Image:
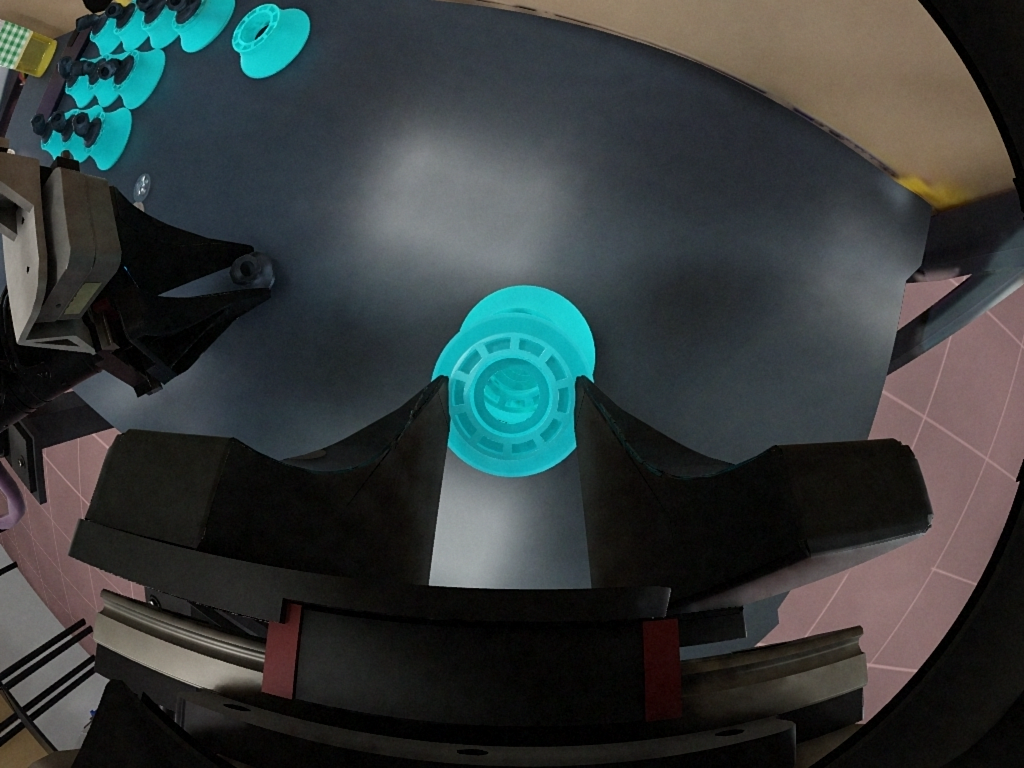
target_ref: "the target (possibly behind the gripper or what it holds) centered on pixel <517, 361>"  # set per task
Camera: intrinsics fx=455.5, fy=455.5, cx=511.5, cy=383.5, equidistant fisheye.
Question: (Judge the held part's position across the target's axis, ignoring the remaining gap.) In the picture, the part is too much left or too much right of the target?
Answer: Too much left
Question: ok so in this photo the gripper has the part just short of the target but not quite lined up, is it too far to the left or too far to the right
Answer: too far to the left
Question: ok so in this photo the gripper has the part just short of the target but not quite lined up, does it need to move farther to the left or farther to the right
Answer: farther to the right
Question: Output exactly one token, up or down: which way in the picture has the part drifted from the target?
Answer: down
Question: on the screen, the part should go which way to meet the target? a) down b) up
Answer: b
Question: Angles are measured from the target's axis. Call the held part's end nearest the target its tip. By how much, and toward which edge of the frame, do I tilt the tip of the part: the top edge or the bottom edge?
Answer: 8.3° toward the top edge
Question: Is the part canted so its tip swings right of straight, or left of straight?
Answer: Left
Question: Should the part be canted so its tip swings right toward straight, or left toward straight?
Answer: Right
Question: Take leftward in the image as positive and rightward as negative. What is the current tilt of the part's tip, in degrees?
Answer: 6.6°
